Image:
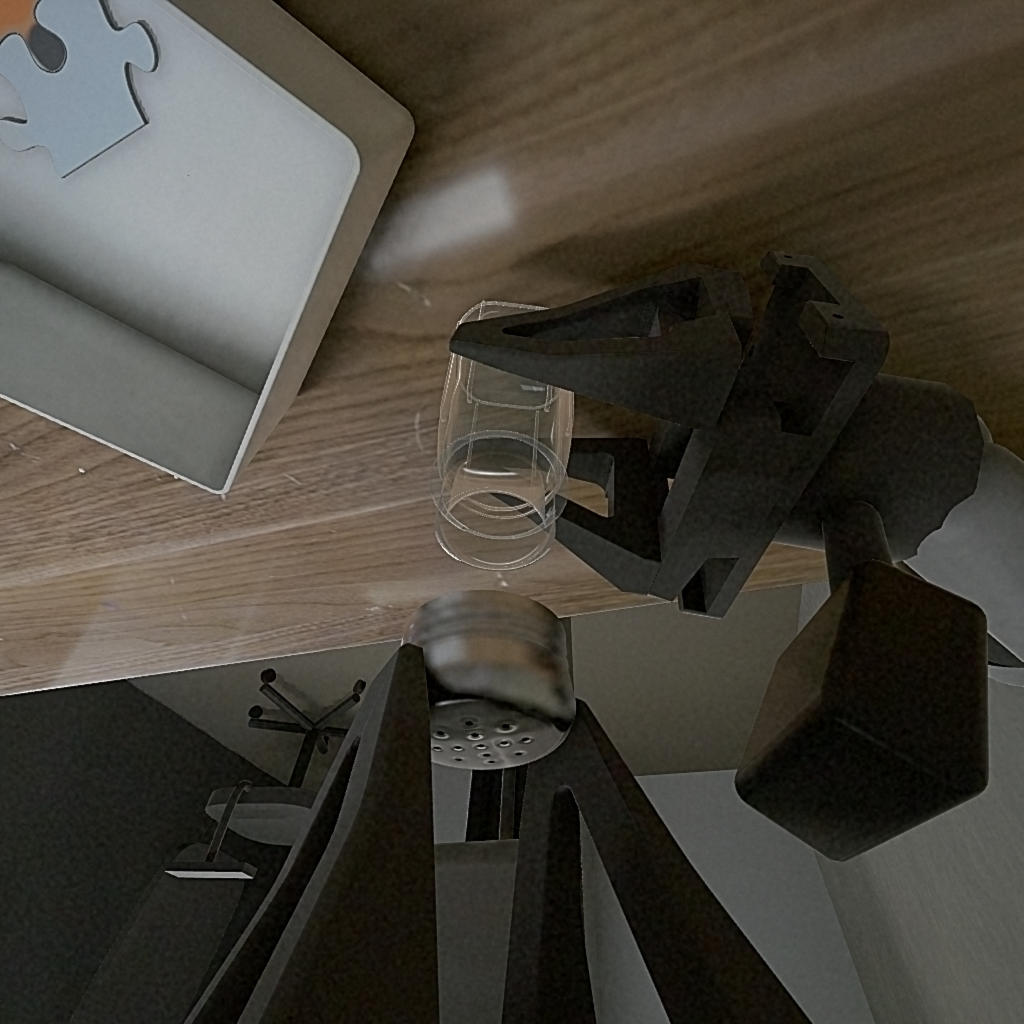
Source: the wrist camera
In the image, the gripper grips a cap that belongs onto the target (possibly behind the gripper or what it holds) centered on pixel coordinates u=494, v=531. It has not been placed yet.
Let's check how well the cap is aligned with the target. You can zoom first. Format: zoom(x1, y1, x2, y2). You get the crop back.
zoom(280, 350, 720, 790)
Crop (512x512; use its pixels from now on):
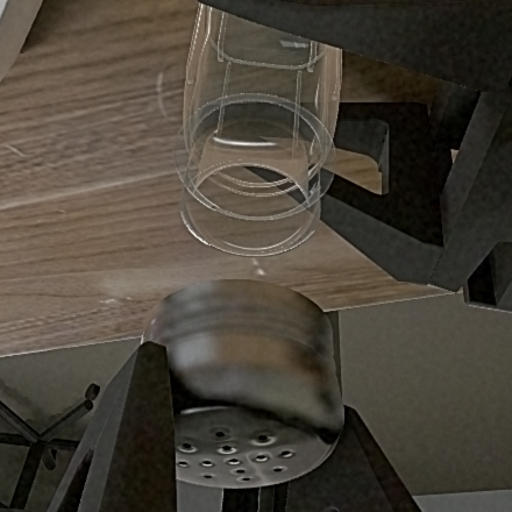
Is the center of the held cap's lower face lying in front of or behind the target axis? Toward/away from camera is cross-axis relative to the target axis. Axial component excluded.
Behind
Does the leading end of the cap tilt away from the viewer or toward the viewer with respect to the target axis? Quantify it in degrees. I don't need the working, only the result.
0°
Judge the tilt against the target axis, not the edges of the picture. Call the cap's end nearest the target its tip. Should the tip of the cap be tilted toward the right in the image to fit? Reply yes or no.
yes
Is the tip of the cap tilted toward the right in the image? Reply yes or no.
no
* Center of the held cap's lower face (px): [238, 338]
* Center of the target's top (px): [249, 211]
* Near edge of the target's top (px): [255, 156]
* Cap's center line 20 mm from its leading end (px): [234, 451]
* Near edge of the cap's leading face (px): [244, 278]
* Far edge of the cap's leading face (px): [233, 386]
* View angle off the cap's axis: 57°
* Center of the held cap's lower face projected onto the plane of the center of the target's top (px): [250, 217]
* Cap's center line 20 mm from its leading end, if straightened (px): [226, 451]
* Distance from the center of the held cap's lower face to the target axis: 1.8 mm
